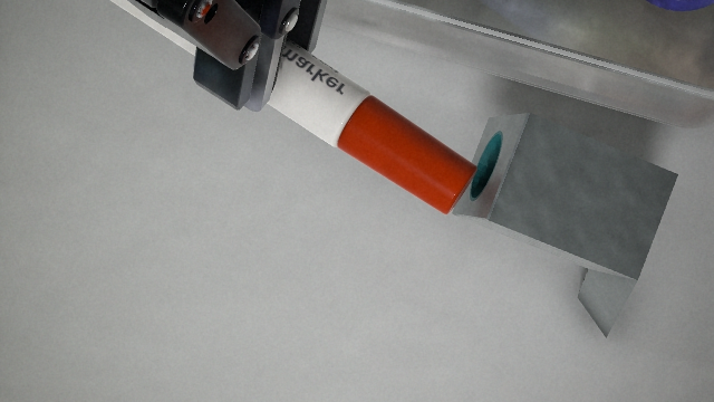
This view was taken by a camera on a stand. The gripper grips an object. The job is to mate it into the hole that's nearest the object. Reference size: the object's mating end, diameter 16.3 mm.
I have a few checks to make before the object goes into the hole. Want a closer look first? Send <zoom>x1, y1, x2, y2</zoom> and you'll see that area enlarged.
<zoom>200, 10, 500, 310</zoom>
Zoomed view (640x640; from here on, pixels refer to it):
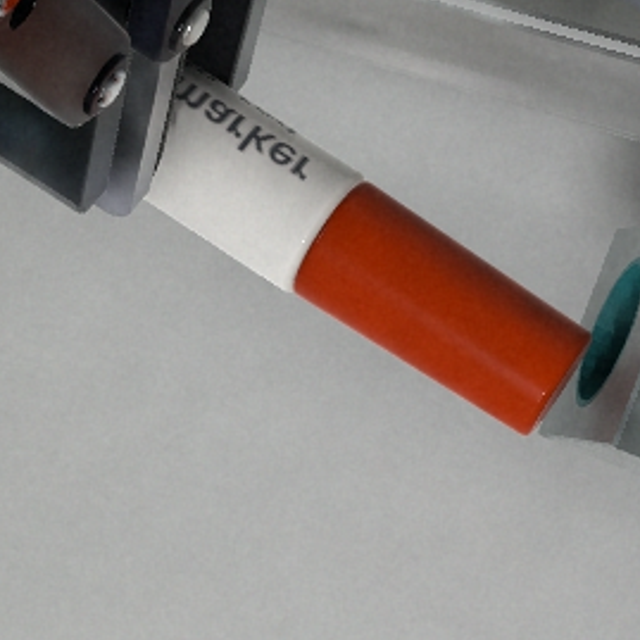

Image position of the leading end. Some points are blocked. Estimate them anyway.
(561, 387)

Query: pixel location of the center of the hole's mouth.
(610, 332)

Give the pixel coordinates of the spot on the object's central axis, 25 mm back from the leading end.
(394, 278)

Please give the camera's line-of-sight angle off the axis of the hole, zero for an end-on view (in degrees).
77

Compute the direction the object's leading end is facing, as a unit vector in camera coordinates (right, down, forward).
[0.83, 0.55, -0.12]

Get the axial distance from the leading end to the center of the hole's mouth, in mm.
5.3

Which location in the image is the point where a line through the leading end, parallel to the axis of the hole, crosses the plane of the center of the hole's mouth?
(599, 402)

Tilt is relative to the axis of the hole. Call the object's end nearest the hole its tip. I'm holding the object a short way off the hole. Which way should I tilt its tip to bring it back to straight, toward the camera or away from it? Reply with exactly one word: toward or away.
away

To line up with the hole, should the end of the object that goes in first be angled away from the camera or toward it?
away

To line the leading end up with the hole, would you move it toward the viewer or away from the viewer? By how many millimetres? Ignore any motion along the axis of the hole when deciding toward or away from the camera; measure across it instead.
8.9 mm away

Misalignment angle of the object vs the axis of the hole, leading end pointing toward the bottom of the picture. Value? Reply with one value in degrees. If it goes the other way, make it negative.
11

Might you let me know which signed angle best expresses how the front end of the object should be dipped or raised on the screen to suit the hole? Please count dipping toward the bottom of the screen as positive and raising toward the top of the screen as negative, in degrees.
-11°
